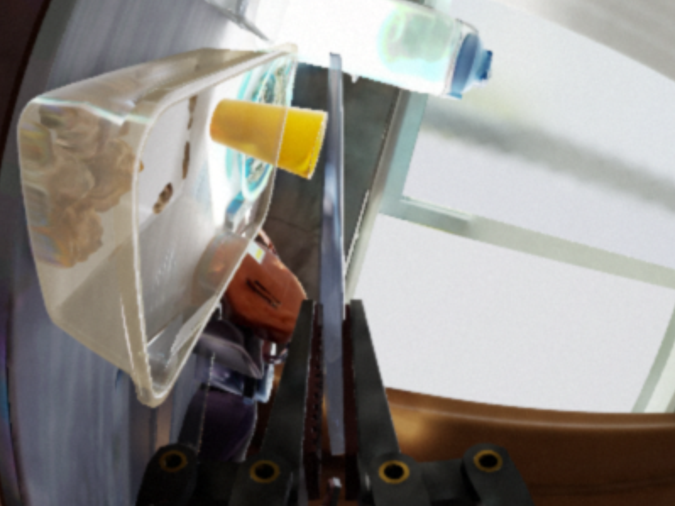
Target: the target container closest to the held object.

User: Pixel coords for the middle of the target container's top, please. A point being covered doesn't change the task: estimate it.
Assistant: (234, 191)
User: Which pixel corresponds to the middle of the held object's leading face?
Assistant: (327, 238)
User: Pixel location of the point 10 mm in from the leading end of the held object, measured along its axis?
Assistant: (342, 238)
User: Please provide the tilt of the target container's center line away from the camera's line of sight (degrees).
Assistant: 75.3°
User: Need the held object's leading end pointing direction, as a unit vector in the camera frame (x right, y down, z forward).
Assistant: [-1.00, 0.01, -0.04]
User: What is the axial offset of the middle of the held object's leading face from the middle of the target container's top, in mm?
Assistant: 68 mm
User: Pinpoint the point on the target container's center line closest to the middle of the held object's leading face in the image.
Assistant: (332, 219)
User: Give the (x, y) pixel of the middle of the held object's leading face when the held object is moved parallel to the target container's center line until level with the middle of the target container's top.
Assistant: (230, 210)
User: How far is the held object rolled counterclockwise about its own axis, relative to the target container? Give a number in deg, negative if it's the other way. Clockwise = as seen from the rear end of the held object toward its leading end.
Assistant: 13.9
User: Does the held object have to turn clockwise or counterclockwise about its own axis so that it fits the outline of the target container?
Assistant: clockwise
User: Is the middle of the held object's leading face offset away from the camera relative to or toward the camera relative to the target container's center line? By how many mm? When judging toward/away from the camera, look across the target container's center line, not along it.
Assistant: Hard to tell from this view: probably between 10 mm toward and 9 mm away. I'd look again from closer, or from another side.
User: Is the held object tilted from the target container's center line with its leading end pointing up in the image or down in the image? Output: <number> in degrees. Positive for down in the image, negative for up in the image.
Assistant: 15.7
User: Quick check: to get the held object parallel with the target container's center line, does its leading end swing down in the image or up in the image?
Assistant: up
